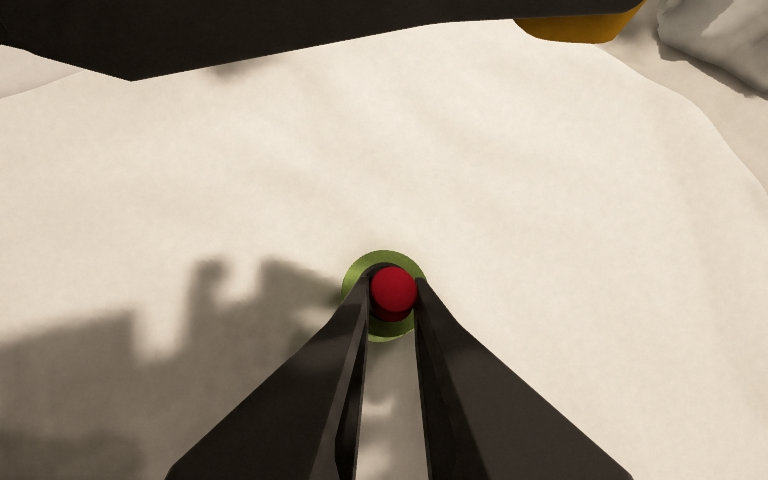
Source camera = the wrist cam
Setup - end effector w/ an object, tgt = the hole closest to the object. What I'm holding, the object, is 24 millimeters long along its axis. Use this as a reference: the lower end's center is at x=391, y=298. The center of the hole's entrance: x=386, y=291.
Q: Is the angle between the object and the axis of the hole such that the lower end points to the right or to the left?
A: Right

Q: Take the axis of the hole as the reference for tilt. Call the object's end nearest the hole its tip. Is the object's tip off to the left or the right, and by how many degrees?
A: The right, 2°

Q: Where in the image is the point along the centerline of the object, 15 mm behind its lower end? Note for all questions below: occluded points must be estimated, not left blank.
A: x=396, y=293

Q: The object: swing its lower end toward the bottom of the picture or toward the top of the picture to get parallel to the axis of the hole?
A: Down

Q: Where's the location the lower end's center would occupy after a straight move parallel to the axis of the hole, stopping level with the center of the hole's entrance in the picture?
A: x=390, y=300

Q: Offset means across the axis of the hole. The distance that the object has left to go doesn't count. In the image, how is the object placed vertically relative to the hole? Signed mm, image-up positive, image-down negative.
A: -3.5 mm

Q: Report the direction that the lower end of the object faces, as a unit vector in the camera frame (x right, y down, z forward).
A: [-0.08, 0.30, 0.95]

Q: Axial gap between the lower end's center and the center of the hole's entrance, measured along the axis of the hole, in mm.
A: Hard to tell when looking along the axis: probably 0 to 5 mm. A side view would help.
